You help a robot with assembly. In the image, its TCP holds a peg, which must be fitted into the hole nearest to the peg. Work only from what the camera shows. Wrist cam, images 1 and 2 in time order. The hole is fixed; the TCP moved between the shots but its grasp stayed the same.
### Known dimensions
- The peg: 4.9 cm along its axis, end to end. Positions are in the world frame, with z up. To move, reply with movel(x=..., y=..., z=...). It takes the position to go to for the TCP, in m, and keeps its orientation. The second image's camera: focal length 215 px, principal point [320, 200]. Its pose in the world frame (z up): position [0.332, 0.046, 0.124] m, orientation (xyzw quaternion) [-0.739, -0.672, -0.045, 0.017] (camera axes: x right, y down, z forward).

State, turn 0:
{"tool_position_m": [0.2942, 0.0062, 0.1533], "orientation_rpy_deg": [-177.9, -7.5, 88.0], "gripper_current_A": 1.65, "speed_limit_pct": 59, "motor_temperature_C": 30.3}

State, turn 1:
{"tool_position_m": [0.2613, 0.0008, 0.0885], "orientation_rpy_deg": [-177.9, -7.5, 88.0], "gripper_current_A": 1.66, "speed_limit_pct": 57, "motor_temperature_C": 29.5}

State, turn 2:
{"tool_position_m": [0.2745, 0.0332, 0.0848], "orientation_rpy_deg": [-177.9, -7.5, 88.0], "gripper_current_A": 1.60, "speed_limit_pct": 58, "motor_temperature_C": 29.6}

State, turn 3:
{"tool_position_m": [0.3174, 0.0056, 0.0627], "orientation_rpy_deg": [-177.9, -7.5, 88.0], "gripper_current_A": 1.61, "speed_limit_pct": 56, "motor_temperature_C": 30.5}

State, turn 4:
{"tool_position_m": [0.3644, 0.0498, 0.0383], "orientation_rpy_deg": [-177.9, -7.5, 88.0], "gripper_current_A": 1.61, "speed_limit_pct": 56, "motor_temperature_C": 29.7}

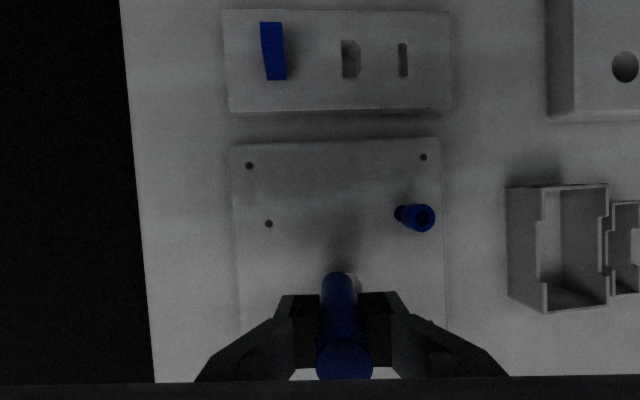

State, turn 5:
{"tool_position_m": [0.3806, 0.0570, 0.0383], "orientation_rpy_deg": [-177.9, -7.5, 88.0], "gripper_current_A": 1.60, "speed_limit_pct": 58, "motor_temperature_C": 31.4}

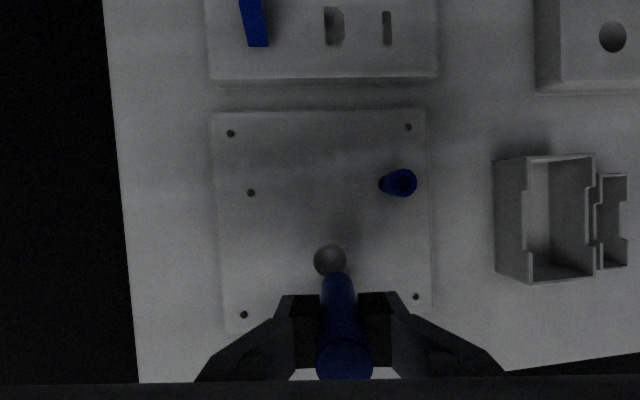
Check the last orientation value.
[-177.9, -7.5, 88.0]
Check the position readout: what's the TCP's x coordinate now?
0.3806 m
